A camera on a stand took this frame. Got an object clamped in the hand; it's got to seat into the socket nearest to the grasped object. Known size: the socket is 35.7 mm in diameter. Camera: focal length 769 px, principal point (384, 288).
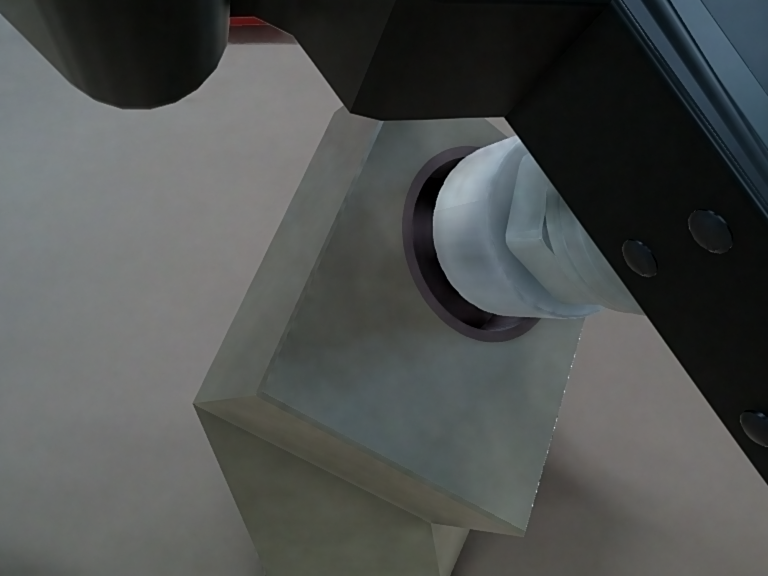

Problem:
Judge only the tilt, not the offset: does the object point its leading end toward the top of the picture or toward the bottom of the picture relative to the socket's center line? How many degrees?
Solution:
up, 5°
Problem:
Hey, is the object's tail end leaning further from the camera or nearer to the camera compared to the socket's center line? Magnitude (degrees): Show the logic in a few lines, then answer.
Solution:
If it were straight, the object would be seen about 44° from end-on
It's seen about 31° from end-on
Its tail end leans 44 - 31 = 13° nearer to the camera, so its leading end points further from the camera
So: nearer, 13°
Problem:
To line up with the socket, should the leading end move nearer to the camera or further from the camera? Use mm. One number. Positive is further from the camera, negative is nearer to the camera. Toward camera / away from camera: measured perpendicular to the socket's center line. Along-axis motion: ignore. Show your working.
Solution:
Leading end at (509, 230), socket at (485, 242)
Gap along the axis ≈ 6.3 mm
Pushed straight in, it lands at (489, 237)
Its miss has a component of 5.1 px further from the camera
Scale that way ≈ 3.71 px/mm
Offset = 5.1 / 3.71 = 1.4 mm
So: -1.4
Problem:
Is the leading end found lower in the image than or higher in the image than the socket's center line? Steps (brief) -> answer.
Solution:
Leading end at (509, 230), socket at (485, 242)
Gap along the axis ≈ 6.3 mm
Pushed straight in, it lands at (489, 237)
Its miss has a component of 4.0 px toward the top of the picture
Scale that way ≈ 4.96 px/mm
Offset = 4.0 / 4.96 = 0.8 mm
So: higher
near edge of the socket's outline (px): (418, 265)
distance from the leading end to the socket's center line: 1.6 mm
